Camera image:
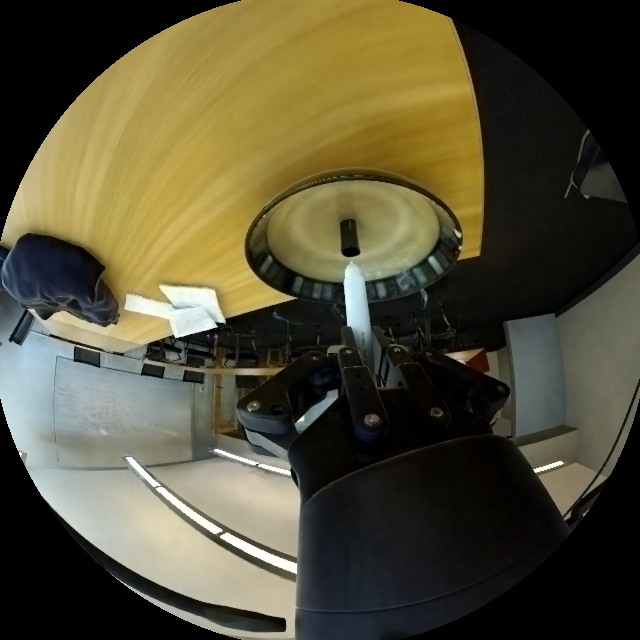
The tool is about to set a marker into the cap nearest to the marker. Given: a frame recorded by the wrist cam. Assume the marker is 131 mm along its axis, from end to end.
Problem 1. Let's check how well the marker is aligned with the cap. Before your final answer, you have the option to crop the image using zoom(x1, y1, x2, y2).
zoom(320, 200, 420, 300)
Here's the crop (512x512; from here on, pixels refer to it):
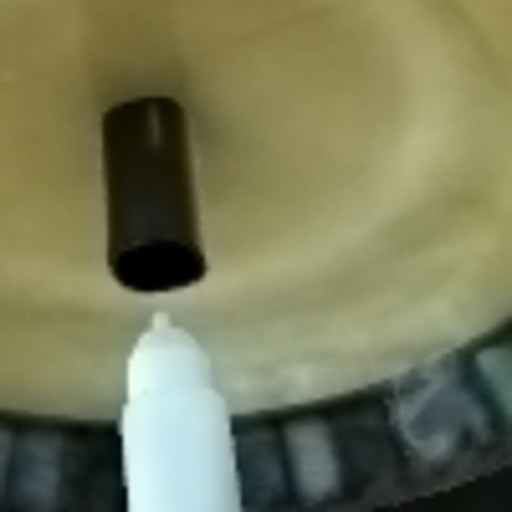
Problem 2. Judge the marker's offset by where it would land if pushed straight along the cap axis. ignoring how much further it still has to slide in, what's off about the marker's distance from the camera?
it's too far
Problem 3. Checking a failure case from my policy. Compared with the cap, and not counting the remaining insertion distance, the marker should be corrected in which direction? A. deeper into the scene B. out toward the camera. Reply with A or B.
B
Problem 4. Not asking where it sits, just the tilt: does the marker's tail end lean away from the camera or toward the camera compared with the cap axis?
Toward
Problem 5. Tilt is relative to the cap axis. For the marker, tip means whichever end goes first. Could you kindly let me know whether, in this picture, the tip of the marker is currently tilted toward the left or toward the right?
The tip is tilted toward the left.
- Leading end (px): (160, 316)
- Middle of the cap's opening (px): (157, 266)
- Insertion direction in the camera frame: [0.00, -0.95, 0.30]
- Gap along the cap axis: 8.4 mm
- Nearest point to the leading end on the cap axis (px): (160, 304)
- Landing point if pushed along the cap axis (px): (157, 278)
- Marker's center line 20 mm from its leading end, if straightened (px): (167, 411)
